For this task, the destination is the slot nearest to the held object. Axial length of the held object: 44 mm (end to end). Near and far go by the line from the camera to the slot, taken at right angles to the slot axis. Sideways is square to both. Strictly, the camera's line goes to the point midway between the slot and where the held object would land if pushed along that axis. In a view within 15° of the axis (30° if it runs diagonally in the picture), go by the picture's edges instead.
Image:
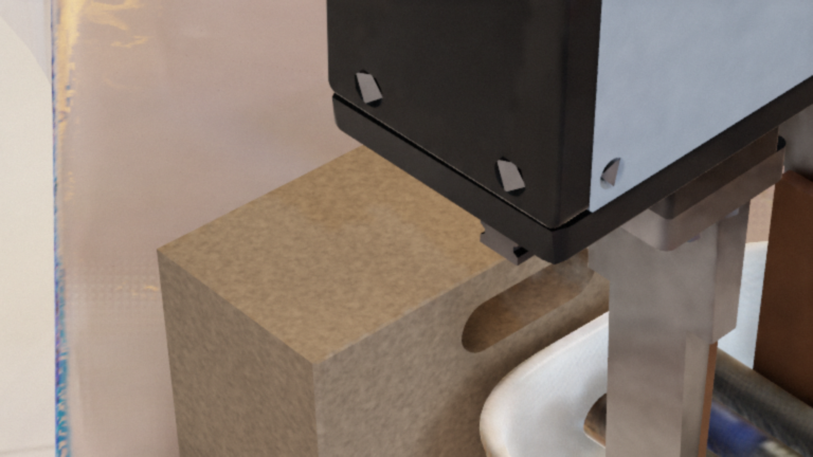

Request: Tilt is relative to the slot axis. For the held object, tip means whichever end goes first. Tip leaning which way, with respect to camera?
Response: Toward the camera.

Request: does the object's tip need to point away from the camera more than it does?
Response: yes

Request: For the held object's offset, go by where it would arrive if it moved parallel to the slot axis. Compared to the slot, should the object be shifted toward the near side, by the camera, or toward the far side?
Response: Toward the near side, 10.3 mm.

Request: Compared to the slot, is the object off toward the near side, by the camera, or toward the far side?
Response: Toward the far side, 10.3 mm.

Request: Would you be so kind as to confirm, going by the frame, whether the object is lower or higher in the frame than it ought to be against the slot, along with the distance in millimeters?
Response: Lower, 1.6 mm

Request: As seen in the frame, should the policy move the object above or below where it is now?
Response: Above

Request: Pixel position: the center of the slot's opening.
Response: (530, 299)

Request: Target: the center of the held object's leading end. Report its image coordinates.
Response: (642, 383)

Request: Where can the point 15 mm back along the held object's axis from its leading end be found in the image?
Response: (706, 425)

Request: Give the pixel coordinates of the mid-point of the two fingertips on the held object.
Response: (726, 443)

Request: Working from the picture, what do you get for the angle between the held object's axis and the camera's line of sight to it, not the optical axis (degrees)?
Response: 62

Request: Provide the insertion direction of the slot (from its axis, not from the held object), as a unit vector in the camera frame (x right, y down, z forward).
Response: [-0.65, -0.43, 0.62]

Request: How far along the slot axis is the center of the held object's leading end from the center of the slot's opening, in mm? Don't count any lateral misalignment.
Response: 23.1 mm

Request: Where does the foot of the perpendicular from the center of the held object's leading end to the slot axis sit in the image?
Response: (621, 359)

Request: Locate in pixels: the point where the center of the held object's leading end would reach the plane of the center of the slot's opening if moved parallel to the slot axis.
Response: (552, 324)
